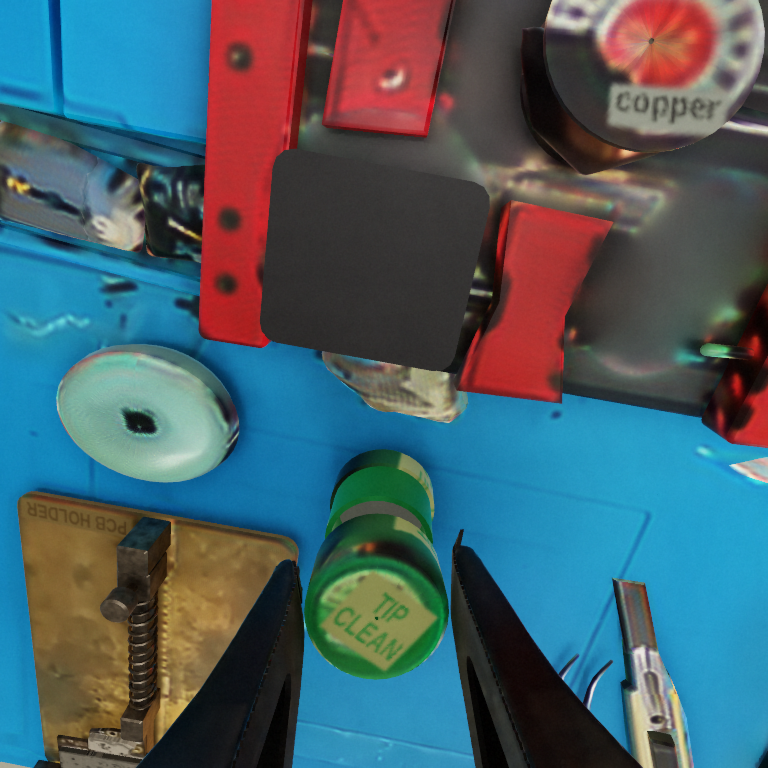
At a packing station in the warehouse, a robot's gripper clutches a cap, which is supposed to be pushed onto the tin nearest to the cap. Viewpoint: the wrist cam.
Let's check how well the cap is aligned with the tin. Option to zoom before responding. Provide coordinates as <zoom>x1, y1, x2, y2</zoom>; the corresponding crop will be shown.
<zoom>300, 400, 580, 680</zoom>
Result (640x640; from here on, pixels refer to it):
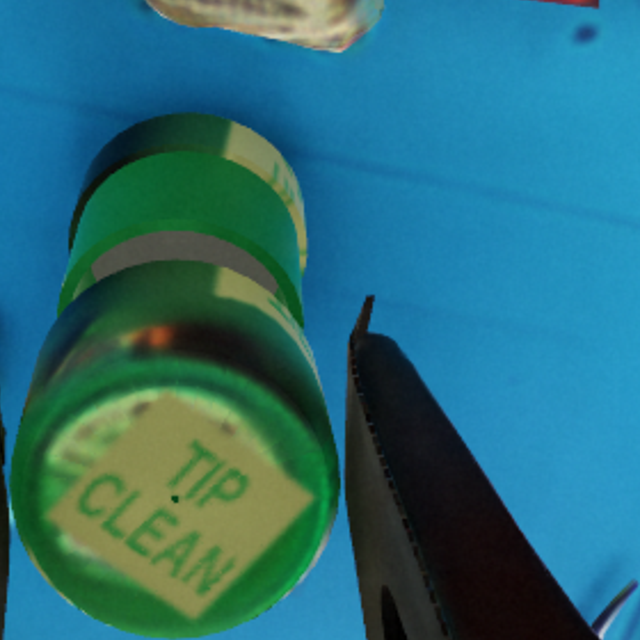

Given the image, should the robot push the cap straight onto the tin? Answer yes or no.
No. Swing the cap's rear end 2.8 degrees left and 13.3 degrees away from the camera, pivoting on its leading end. Shift the cap 5 mm towards the camera. Then push it straight on.
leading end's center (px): [175, 398]
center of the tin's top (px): [179, 325]
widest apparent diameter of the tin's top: 249 px
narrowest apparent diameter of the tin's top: 205 px
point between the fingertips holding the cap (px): [174, 391]
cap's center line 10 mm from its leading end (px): [175, 453]
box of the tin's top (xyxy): [56, 218, 304, 425]
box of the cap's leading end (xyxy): [31, 260, 318, 531]
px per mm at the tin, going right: 9.4
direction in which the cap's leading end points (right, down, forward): [-0.02, -0.11, 0.99]
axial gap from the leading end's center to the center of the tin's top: 5 mm
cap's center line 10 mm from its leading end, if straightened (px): [168, 473]
